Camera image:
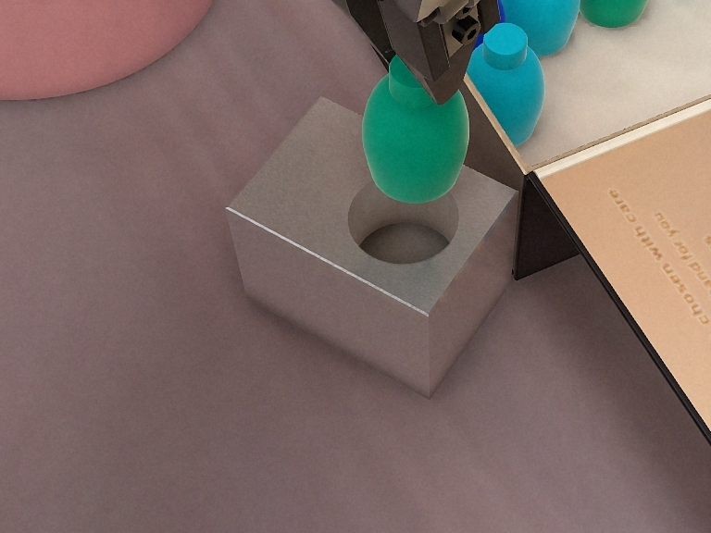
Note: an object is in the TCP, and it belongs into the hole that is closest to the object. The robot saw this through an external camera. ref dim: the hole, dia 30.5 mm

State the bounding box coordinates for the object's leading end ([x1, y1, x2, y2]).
[370, 134, 459, 206]
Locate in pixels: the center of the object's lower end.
x=415, y=169
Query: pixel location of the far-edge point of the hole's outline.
x=401, y=172
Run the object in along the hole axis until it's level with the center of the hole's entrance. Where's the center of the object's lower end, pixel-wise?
x=416, y=210
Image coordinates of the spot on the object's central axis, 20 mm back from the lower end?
x=415, y=122
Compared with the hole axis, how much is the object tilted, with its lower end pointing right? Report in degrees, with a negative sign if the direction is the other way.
-1
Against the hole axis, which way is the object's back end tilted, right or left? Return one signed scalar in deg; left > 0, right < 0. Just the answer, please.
-1
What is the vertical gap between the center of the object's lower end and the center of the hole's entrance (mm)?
19
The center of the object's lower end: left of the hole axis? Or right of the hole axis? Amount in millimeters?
4 mm right
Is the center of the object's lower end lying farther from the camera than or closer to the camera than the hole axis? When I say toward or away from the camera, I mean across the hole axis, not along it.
farther
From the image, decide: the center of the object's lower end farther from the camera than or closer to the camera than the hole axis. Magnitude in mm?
2 mm farther
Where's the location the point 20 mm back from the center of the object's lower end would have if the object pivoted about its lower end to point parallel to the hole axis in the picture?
x=413, y=121
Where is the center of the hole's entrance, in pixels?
x=403, y=217
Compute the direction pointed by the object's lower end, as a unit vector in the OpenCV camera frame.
[0.03, 0.53, 0.85]
